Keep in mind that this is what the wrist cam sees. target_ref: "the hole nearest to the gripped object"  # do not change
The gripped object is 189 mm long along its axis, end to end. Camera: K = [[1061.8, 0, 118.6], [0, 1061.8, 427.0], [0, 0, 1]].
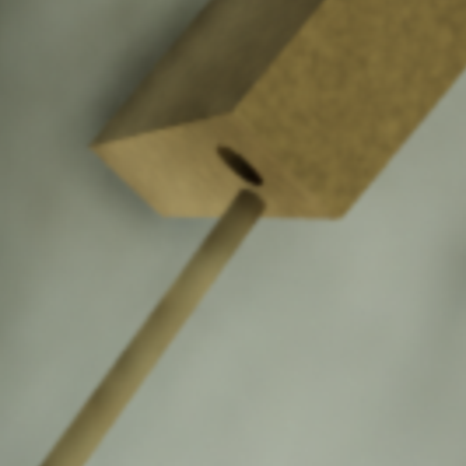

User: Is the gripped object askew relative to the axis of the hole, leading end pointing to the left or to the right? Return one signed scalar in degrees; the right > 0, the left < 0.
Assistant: -3
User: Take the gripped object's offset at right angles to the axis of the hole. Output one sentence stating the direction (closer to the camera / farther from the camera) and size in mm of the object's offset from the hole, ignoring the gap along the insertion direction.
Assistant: The object is 2.9 mm closer to the camera.
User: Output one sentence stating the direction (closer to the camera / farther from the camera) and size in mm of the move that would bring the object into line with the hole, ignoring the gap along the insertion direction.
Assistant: Move it 2.9 mm farther from the camera.
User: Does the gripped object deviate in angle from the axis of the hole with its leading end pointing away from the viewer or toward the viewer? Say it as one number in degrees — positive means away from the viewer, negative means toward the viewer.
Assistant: 10
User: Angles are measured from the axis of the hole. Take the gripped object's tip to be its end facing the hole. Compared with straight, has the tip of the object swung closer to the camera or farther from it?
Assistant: farther
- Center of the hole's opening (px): (239, 165)
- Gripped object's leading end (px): (252, 200)
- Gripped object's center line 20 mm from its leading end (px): (168, 316)
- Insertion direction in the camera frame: [0.64, -0.77, 0.02]
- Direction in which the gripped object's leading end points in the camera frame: [0.57, -0.80, 0.19]
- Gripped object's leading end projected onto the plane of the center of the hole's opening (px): (267, 182)
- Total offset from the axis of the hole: 5.2 mm
